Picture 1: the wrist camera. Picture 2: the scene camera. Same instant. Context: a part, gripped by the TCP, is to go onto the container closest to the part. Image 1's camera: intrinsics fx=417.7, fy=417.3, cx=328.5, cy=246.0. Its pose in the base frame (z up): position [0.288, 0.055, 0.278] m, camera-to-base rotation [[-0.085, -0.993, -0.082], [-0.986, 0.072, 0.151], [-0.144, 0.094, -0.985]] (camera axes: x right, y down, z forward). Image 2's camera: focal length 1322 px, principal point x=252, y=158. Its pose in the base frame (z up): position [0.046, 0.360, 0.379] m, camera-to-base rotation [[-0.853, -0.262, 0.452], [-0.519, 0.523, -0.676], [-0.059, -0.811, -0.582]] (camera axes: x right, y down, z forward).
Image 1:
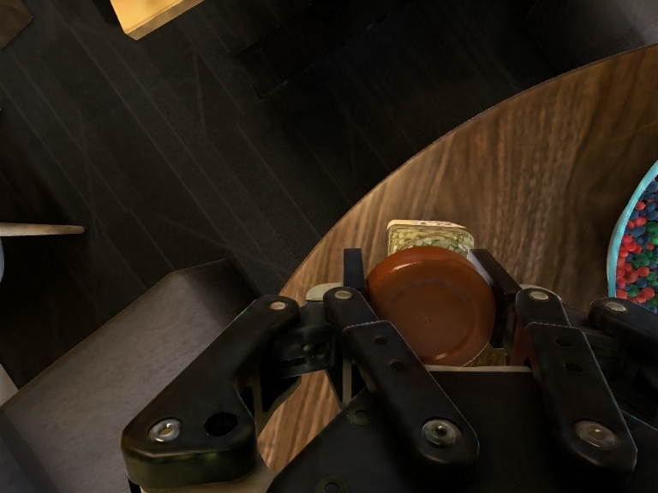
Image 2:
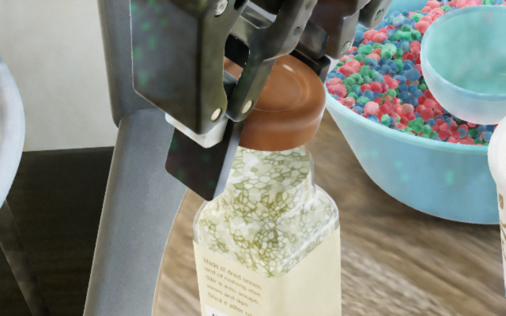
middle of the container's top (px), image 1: x=433, y=279
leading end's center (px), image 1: x=422, y=304
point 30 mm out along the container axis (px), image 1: x=442, y=294
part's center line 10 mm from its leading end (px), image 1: x=427, y=319
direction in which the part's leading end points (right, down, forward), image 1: [0.04, -0.33, 0.94]
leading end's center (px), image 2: x=256, y=109
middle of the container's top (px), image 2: x=262, y=163
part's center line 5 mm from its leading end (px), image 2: x=259, y=98
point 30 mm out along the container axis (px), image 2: x=257, y=93
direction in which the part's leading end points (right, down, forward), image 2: [-0.19, 0.76, 0.62]
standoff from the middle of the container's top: 28.6 mm
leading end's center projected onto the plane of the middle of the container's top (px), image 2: x=260, y=177
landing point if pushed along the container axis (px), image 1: x=417, y=289
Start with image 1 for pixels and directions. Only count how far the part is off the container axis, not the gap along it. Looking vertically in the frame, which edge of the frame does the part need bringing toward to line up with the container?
The top edge
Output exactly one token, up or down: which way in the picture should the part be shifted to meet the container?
up
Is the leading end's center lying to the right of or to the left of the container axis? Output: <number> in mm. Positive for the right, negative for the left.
-6.8
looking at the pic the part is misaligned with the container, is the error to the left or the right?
to the left
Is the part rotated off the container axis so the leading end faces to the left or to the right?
left
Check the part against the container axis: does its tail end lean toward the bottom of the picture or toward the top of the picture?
down
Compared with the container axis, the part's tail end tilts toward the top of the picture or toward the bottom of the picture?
down
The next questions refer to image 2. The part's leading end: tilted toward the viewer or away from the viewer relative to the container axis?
away
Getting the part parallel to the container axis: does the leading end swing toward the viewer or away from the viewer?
toward
